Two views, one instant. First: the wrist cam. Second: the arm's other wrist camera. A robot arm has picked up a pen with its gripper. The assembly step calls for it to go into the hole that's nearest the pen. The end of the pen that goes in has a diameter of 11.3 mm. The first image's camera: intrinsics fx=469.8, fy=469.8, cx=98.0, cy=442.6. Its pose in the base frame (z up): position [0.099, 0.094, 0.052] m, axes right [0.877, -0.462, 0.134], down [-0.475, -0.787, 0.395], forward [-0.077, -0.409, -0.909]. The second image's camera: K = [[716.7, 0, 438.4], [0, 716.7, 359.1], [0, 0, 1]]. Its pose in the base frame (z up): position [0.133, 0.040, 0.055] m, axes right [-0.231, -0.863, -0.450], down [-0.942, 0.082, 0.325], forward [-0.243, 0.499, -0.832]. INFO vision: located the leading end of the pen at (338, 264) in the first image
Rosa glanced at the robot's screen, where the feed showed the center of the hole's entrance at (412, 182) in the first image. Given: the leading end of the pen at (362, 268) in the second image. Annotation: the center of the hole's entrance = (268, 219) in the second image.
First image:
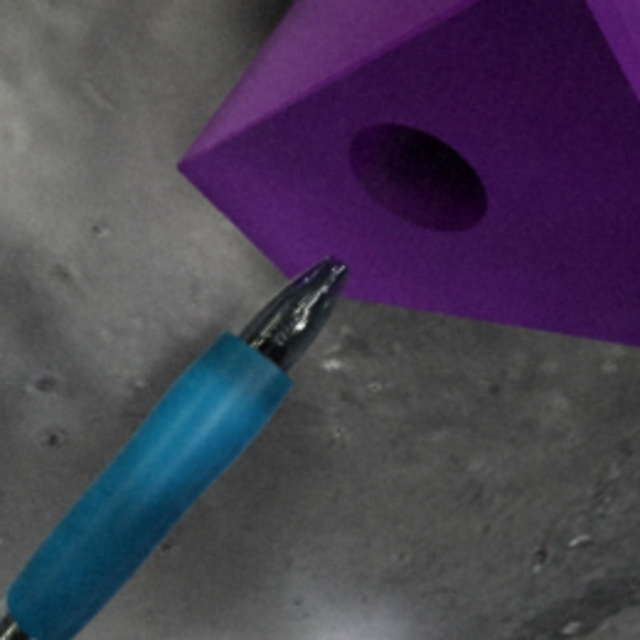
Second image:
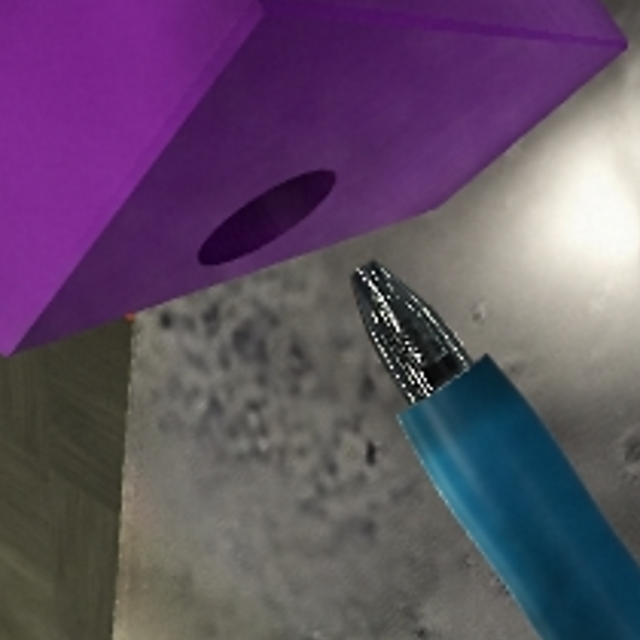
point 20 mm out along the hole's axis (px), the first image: (260, 357)
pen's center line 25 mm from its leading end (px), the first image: (184, 445)
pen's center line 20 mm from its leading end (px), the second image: (491, 457)
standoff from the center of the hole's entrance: 7 mm
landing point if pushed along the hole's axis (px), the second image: (314, 197)
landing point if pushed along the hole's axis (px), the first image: (392, 201)
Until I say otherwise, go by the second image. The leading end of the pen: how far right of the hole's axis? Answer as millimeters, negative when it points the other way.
+4
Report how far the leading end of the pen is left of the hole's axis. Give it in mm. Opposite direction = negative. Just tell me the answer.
-4
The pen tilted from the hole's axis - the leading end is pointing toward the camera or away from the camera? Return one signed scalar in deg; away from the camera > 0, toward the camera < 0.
+0.6
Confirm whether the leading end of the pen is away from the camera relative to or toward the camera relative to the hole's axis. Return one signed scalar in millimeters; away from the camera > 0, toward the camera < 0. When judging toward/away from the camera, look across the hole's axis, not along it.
+2
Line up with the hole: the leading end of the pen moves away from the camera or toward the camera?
toward
